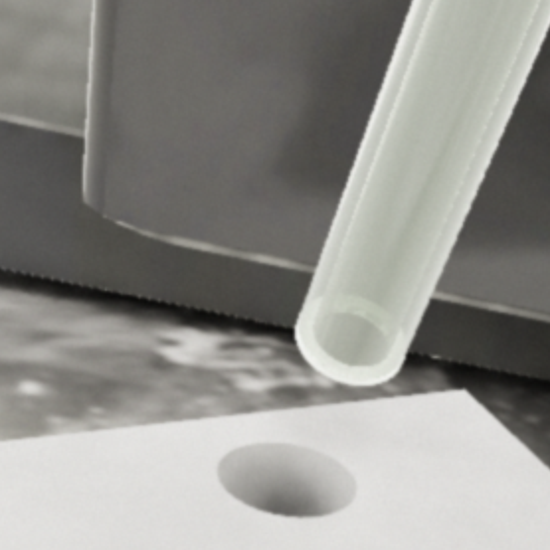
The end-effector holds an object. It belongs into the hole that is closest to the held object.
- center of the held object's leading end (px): [349, 342]
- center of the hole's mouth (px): [287, 478]
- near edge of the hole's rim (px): [280, 515]
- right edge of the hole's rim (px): [357, 491]
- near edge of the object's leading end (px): [340, 382]
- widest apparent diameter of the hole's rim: 141 px
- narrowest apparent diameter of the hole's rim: 72 px
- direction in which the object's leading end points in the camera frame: [-0.33, 0.57, 0.75]
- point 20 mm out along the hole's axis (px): [323, 269]
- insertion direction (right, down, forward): [-0.21, 0.83, 0.52]
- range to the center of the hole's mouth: 15.4 cm
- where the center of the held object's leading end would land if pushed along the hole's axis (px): [330, 446]
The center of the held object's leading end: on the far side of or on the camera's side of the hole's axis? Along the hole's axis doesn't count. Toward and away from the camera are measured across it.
far side
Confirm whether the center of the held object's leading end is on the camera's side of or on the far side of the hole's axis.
far side
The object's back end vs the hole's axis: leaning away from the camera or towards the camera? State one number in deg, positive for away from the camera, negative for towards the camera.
-19.6
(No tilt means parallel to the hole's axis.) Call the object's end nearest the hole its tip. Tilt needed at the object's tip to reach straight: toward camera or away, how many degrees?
Toward, 19.6°
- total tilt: 21.0°
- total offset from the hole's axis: 8 mm
